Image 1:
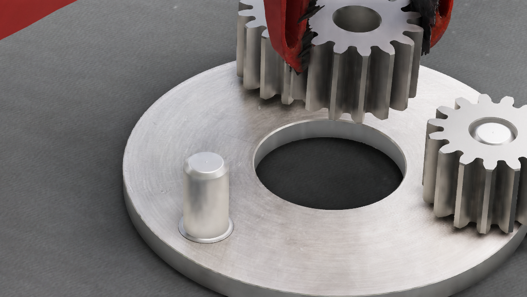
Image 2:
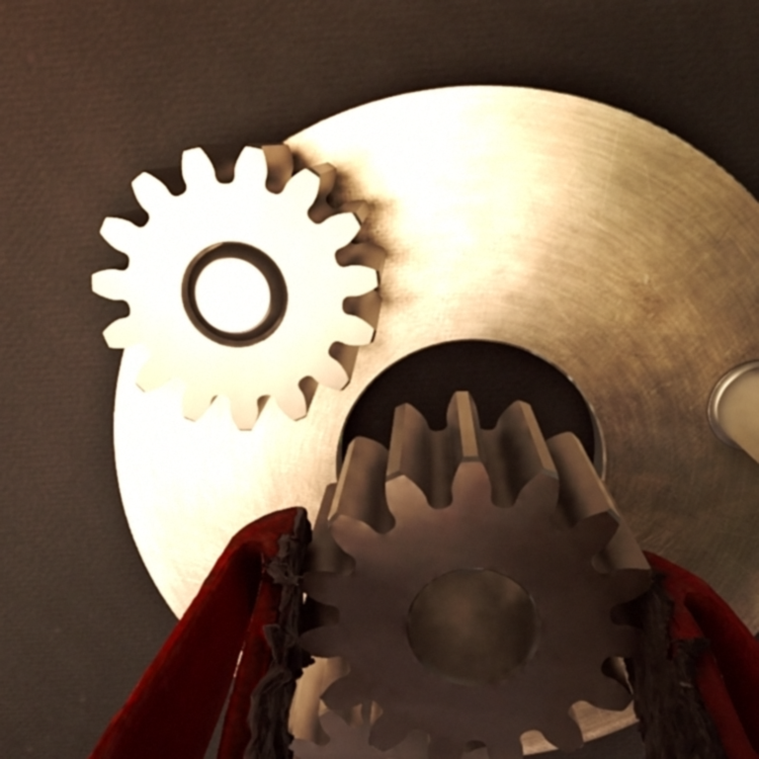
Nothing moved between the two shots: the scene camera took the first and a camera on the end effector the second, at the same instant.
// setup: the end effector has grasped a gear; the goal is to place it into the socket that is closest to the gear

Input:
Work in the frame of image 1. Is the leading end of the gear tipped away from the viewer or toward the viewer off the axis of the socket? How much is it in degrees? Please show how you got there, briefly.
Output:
If it were straight, the gear would be seen about 56° from end-on
It's seen about 55° from end-on
Its back end leans 56 - 55 = 1° toward the viewer, so its leading end points away from the viewer
Answer: away, 1°

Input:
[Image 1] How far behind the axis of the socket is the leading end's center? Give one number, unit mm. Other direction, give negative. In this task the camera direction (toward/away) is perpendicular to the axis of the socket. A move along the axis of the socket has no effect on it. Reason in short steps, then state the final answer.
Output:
Image 1: leading end at (351, 85), socket at (329, 162)
Image 2: leading end at (464, 527), socket at (469, 468)
Let g be the gap along the axis, d the offset away from image 1's camera, and s the offset to the right in image 1
s ≈ 5.6 mm
In image 1 it looks 25.3 mm out along the axis: 0.81 g + 0.59 d = 25.3
In image 2 it looks -2.3 mm across the axis (right is positive): -0.65 d - 0.76 s = -2.3
Solving: g = 33.4 mm, d = -3.0 mm
Answer: -3.0

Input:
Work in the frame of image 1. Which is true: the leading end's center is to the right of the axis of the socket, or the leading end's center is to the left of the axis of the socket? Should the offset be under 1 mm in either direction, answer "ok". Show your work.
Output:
Leading end at (351, 85), socket at (329, 162)
Gap along the axis ≈ 33.5 mm
Pushed straight in, it lands at (346, 169)
Its miss has a component of 16.9 px to the right
Scale that way ≈ 3.01 px/mm
Offset = 16.9 / 3.01 = 5.6 mm
Answer: right

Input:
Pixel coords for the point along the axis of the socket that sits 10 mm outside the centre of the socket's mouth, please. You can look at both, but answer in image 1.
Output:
(331, 138)

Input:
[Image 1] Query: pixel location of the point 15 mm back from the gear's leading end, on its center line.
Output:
(354, 46)

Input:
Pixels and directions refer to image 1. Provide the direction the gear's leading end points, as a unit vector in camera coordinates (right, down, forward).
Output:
[-0.05, 0.80, 0.59]

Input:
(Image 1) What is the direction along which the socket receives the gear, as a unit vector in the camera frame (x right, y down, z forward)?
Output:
[-0.02, 0.81, 0.59]

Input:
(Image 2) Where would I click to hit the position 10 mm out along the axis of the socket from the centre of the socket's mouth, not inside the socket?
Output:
(473, 491)

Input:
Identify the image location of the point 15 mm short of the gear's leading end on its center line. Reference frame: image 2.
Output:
(469, 581)

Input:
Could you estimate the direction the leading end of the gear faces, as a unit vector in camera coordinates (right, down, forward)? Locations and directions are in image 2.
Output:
[0.06, -0.28, 0.96]

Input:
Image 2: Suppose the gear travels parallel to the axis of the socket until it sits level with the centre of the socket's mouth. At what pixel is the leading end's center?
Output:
(452, 442)
